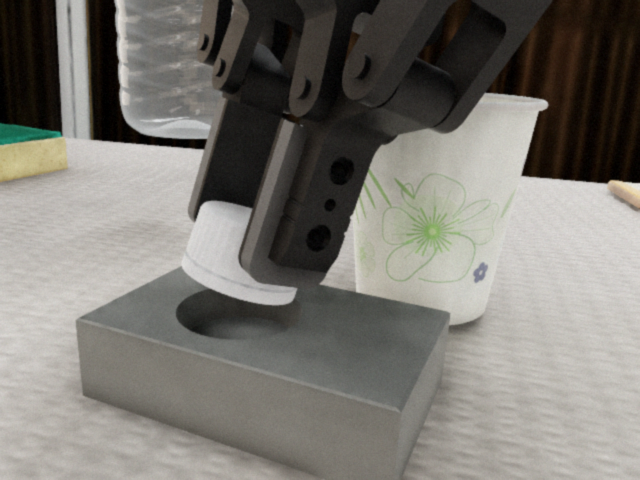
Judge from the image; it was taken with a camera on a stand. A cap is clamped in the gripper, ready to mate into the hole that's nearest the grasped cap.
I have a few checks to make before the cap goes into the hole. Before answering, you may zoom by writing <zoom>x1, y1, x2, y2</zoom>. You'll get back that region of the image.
<zoom>120, 190, 350, 420</zoom>
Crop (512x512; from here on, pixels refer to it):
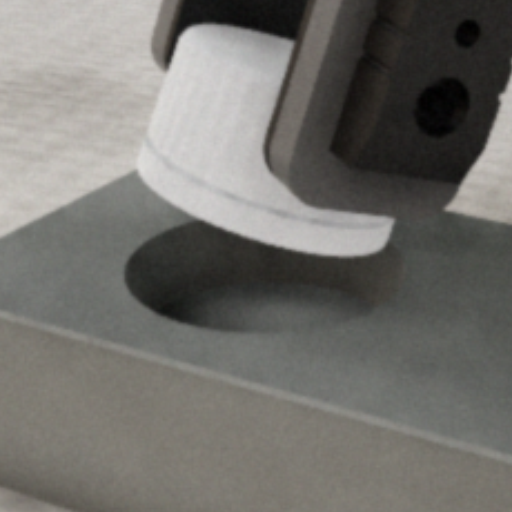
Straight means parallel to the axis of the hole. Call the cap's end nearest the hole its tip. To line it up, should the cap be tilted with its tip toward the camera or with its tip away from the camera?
Tilt it 5° with its tip away from the camera.
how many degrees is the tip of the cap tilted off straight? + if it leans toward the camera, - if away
+5°
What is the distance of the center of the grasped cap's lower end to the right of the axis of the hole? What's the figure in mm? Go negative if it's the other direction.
-0.4
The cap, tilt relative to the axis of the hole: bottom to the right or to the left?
left
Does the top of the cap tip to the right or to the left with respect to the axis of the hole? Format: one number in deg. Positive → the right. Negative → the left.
18
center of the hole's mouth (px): (267, 266)
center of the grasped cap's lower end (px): (263, 201)
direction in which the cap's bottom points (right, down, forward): [-0.33, 0.93, 0.17]
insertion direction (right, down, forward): [-0.05, 0.95, 0.31]
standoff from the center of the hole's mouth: 8.8 mm
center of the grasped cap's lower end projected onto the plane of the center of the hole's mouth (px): (263, 266)
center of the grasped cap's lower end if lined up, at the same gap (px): (267, 201)
